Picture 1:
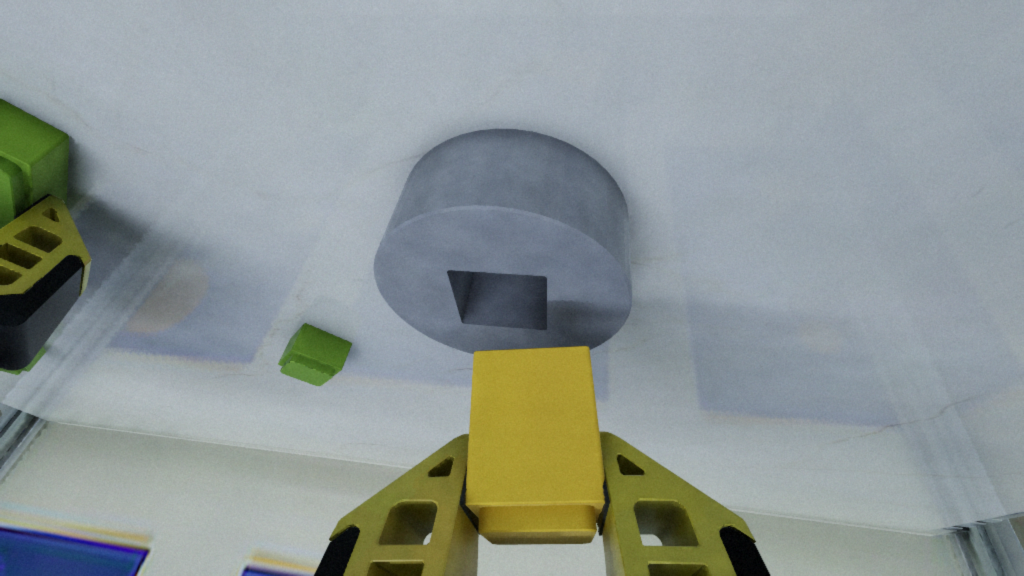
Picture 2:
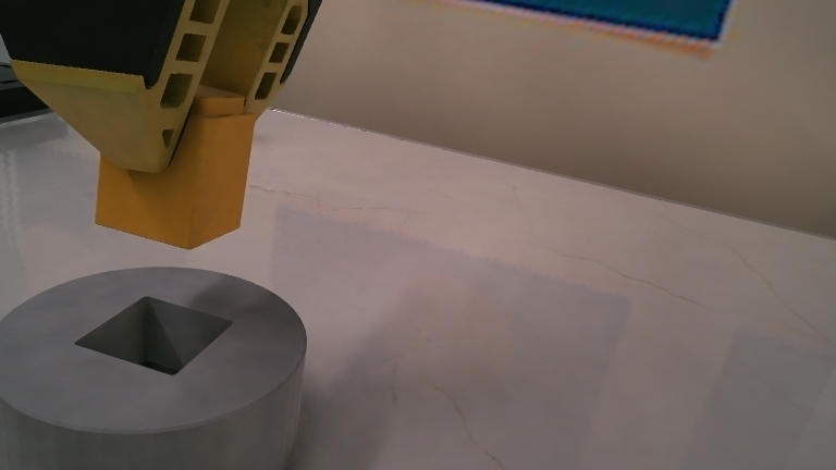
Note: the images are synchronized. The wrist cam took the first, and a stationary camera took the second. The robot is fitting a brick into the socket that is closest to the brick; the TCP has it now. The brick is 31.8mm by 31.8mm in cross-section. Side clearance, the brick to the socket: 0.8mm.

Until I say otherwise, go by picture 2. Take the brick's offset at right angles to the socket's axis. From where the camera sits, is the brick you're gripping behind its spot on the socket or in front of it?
Behind
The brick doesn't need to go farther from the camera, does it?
No, it doesn't.
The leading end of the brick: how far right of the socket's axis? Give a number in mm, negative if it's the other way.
3.4
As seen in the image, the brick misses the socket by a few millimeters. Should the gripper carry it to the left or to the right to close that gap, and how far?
To the left, 3.4 mm
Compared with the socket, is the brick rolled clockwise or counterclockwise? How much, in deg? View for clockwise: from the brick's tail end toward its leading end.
Counterclockwise, 2°
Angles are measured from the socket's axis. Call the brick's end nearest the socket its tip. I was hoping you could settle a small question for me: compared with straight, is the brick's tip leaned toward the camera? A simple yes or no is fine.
Yes
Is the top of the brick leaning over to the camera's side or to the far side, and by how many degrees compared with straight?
To the far side, 6 degrees.
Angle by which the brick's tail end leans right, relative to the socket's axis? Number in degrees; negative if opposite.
5
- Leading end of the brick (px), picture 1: (533, 372)
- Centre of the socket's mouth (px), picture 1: (500, 302)
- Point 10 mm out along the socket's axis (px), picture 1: (496, 326)
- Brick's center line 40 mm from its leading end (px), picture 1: (538, 522)
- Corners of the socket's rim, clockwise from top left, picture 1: (446, 269), (547, 276), (547, 330), (462, 323)
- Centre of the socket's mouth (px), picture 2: (158, 332)
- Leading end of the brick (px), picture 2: (171, 225)
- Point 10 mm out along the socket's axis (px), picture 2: (158, 304)
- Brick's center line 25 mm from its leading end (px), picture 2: (180, 147)
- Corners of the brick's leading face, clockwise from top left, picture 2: (92, 223), (156, 204), (241, 227), (189, 250)
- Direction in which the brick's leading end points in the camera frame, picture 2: [-0.21, 0.94, 0.26]
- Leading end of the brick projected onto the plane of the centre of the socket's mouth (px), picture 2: (170, 305)
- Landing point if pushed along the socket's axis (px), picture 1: (542, 295)
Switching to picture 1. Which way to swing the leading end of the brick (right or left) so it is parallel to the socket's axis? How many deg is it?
Right, 8°
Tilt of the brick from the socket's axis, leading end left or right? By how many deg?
Left, 8°
